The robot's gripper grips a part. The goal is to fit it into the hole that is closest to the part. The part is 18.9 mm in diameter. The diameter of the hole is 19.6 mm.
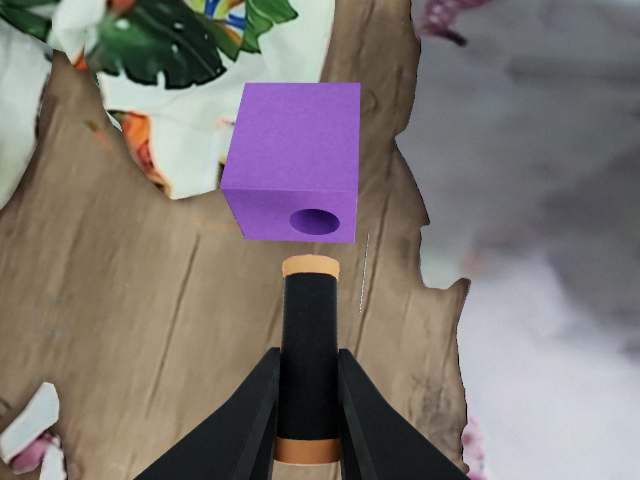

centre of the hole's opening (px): (314,222)
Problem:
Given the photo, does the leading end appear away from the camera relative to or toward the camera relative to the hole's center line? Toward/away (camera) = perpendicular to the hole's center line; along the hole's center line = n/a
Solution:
toward
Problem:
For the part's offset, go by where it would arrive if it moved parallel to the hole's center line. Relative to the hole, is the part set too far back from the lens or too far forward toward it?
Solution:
Too far forward toward the lens, 10 mm.
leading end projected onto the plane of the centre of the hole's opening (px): (315,209)
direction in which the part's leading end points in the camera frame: [0.01, -0.93, 0.38]
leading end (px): (311,263)
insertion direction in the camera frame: [0.07, -0.88, 0.47]
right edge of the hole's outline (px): (339,224)
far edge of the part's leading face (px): (310,271)
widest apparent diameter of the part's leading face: 57 px
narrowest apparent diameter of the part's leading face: 18 px
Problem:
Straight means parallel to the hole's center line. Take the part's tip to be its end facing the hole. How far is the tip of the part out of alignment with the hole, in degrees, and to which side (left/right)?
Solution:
4 degrees, left
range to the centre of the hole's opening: 14.1 cm
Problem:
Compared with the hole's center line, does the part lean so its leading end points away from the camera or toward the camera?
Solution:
toward
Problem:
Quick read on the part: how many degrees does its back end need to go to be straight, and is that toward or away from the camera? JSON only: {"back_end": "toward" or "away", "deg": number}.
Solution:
{"back_end": "toward", "deg": 6}
